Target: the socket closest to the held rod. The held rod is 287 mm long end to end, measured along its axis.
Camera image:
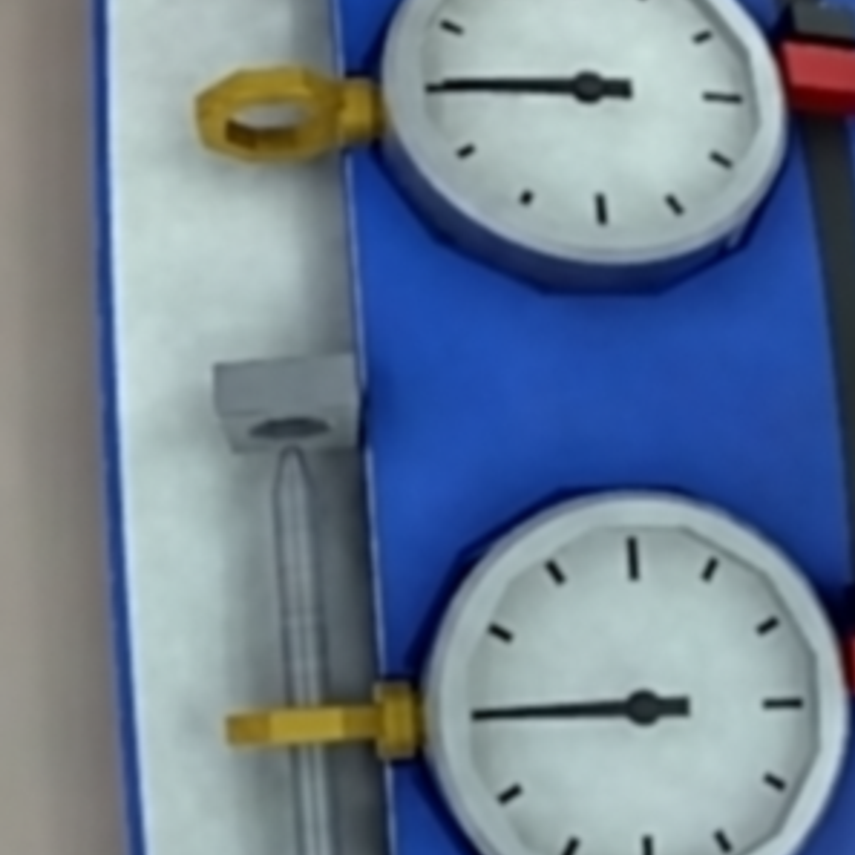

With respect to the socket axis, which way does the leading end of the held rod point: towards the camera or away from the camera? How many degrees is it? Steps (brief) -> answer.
If it were straight, the held rod would be seen about 78° from end-on
It's seen about 78° from end-on
Its tail end leans 78 - 78 = 0°
Final answer: 0 deg
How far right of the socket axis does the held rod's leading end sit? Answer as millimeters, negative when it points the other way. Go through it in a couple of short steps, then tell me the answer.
Leading end at (291, 446), socket at (290, 427)
Gap along the axis ≈ 2.8 mm
Pushed straight in, it lands at (289, 422)
Its miss has a component of 0.3 px left
Scale that way ≈ 9.25 px/mm
Offset = 0.3 / 9.25 = 0.0 mm
Final answer: 0.0
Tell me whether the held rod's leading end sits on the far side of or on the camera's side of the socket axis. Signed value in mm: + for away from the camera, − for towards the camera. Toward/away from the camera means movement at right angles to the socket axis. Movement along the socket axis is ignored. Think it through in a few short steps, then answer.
Leading end at (291, 446), socket at (290, 427)
Gap along the axis ≈ 2.8 mm
Pushed straight in, it lands at (289, 422)
Its miss has a component of 5.1 px towards the camera
Scale that way ≈ 1.96 px/mm
Offset = 5.1 / 1.96 = 2.6 mm
Final answer: -2.6
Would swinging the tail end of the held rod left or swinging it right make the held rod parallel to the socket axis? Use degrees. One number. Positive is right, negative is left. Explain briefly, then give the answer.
Leading end at (291, 446)
30 mm back along its center line: (309, 722)
If it were straight, that would be at (306, 722)
The difference has a component of 3.1 px right
At about 9.37 px/mm, that's 3.1 / 9.37 = 0.3 mm
Its tail end leans asin(0.3 / 30) = 1° that way, so its leading end points left
Final answer: -1
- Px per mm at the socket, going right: 9.2
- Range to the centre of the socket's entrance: 14.2 cm
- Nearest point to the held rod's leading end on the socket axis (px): (291, 451)
